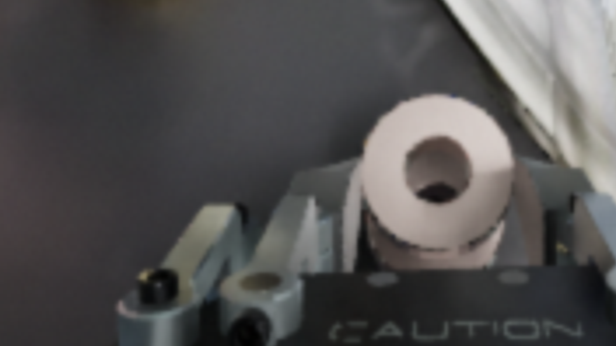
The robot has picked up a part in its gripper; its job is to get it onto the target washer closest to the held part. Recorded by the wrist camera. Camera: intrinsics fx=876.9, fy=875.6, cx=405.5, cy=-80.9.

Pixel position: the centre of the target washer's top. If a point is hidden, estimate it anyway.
x=435, y=213
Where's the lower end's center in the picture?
x=436, y=180
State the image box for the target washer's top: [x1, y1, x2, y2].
[365, 144, 505, 287]
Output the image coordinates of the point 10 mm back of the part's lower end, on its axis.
x=437, y=172
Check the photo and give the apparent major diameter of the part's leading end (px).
152 px
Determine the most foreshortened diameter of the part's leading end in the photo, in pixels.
148 px
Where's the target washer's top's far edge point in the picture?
x=443, y=144
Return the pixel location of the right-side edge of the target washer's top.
x=506, y=223
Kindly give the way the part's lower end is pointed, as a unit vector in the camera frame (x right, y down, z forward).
[0.02, 0.49, 0.87]
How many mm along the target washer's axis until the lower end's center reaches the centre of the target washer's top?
Can't tell exactly from this far: about 0 to 27 mm. A closer look would settle it.
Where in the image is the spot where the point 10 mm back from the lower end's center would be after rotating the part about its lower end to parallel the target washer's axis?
x=438, y=169
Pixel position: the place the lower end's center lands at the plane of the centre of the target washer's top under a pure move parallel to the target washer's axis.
x=434, y=201
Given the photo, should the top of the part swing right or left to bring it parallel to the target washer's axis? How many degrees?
Right, 1°
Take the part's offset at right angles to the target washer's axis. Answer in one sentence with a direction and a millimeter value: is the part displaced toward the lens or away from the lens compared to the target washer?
It is displaced 3.1 mm away from the lens.
